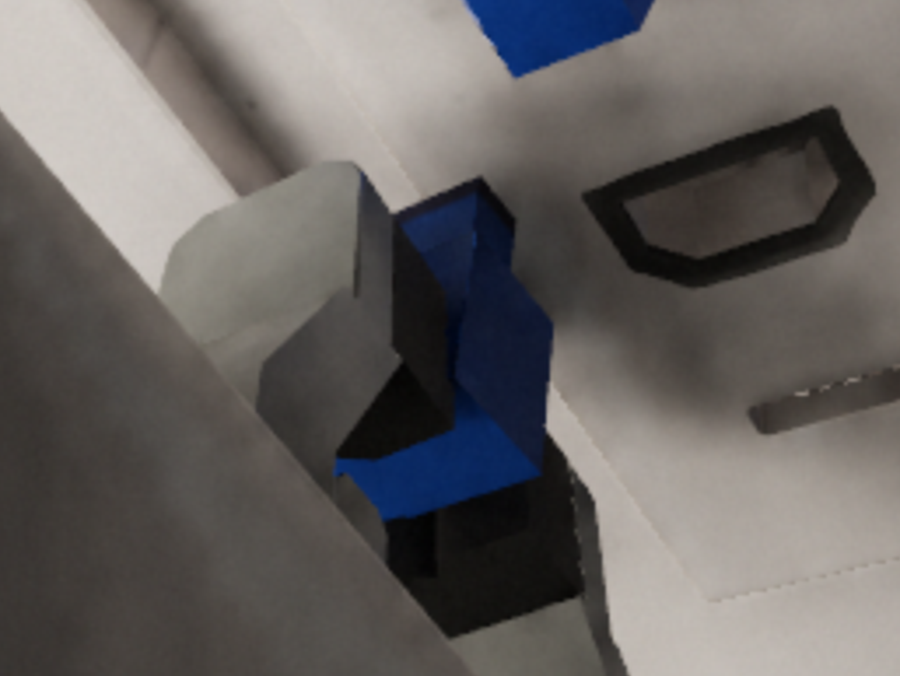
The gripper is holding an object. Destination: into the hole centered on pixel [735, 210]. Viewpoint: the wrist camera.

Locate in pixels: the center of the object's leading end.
(429, 237)

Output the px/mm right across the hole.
11.3

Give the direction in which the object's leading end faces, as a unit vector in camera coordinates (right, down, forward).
[0.12, -0.59, 0.80]

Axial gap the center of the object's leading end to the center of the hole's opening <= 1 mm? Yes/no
Yes

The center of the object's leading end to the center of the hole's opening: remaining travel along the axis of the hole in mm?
0.9 mm

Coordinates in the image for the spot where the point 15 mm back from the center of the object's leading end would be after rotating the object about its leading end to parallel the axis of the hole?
(413, 359)

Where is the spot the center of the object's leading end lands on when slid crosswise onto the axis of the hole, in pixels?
(736, 216)

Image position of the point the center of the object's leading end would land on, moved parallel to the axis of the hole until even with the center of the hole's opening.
(430, 230)

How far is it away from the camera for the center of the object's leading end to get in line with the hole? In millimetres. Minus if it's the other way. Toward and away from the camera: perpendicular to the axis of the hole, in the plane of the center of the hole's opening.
-3.4

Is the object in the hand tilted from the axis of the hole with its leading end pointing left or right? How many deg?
2° right

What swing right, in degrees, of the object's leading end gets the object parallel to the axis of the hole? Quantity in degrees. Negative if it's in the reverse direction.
-2

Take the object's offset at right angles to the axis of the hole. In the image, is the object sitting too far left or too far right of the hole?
Left
